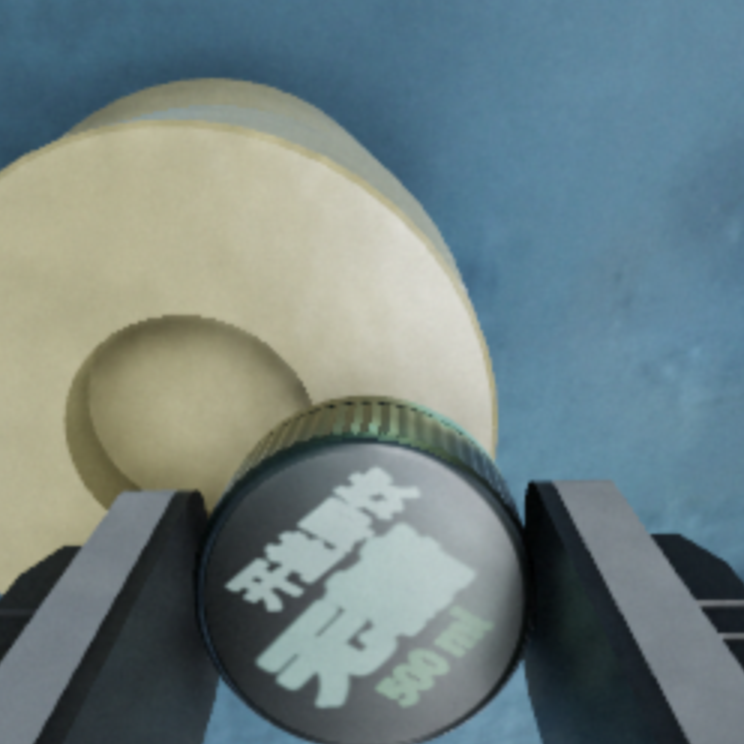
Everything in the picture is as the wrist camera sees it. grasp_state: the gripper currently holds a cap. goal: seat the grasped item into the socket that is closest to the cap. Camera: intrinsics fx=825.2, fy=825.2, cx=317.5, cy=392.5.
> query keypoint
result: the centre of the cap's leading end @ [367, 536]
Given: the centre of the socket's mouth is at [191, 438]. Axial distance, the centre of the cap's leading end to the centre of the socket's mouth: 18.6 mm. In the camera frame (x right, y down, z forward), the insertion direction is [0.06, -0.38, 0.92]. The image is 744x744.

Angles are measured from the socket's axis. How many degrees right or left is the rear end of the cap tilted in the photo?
3° left.
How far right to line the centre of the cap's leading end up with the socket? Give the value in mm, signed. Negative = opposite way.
-22.4
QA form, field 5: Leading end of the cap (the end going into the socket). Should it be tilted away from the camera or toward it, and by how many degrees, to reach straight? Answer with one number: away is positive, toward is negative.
-10°
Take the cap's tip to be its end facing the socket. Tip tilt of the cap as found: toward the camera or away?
As found, the tip is tilted 10° away from the camera.
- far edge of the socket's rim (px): [170, 544]
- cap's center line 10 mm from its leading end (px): [366, 577]
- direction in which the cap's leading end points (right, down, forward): [0.07, -0.21, 0.98]
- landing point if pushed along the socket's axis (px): [368, 457]
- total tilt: 10°
